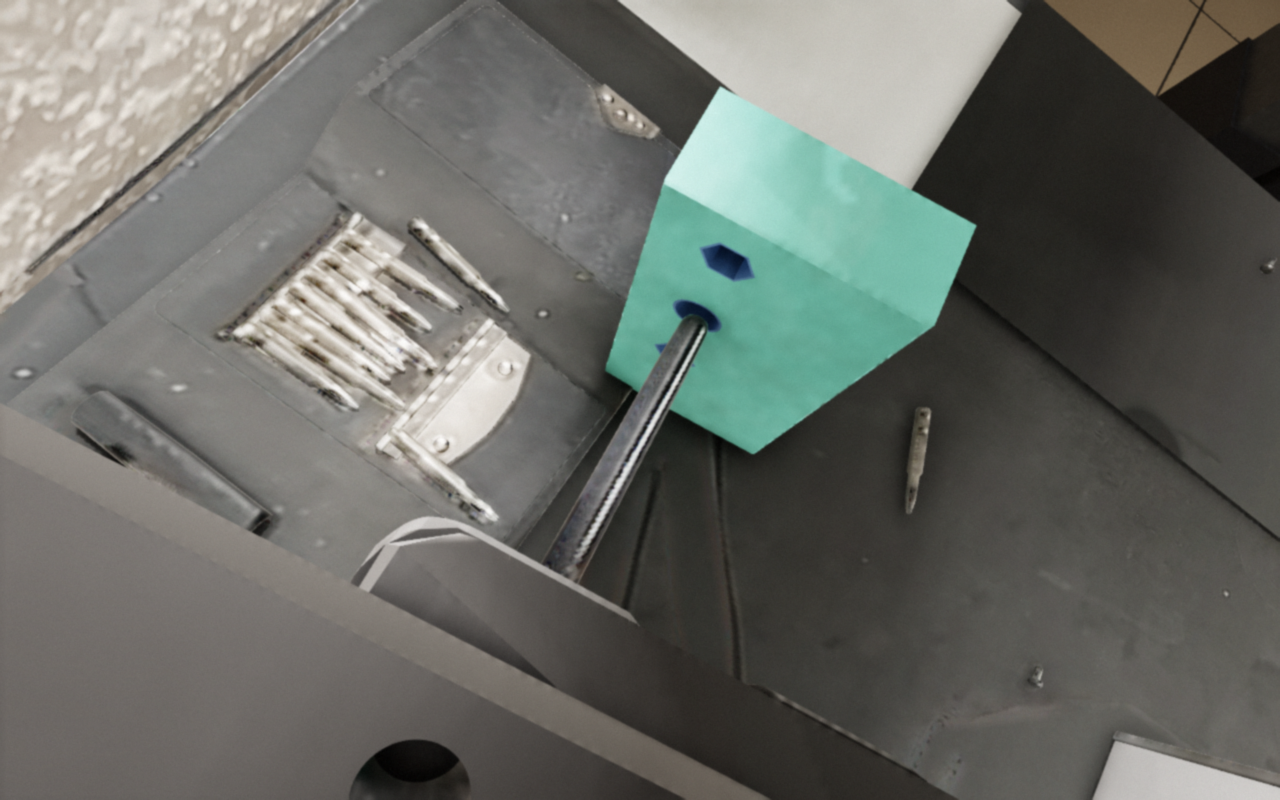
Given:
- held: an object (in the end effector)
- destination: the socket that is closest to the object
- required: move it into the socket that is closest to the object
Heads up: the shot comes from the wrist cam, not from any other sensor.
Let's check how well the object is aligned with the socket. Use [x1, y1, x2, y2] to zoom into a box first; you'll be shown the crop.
[520, 210, 760, 450]
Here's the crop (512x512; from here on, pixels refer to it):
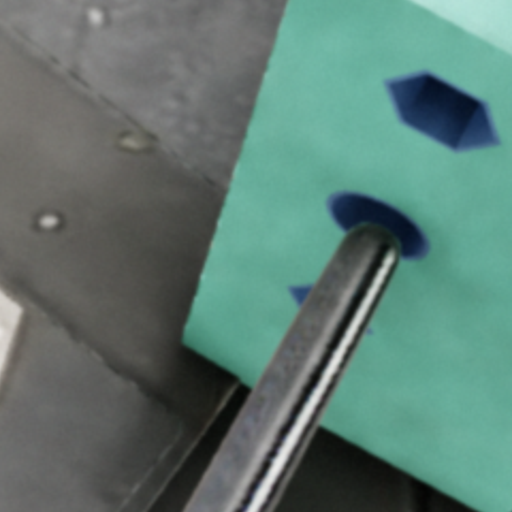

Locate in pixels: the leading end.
[383, 228]

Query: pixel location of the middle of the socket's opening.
[377, 226]

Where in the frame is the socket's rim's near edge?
[388, 206]

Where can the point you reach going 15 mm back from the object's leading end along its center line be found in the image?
[303, 374]

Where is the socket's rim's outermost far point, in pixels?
[367, 245]

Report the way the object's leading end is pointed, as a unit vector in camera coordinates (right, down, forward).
[0.47, -0.85, 0.25]

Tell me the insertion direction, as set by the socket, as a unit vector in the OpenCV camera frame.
[0.46, -0.84, 0.31]

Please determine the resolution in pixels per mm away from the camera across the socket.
4.8

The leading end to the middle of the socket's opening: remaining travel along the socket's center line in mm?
1.8 mm

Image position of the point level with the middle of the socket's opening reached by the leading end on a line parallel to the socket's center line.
[392, 211]

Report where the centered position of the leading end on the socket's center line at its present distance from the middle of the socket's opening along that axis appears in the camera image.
[368, 243]

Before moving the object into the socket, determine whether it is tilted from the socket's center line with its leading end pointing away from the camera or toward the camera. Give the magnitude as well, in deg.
3.5 degrees toward

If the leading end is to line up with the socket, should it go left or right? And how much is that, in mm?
0.5 mm left

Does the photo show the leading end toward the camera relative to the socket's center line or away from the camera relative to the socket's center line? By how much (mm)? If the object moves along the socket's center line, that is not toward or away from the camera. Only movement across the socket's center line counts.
4.1 mm toward

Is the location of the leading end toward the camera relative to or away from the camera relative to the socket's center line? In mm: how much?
4.1 mm toward
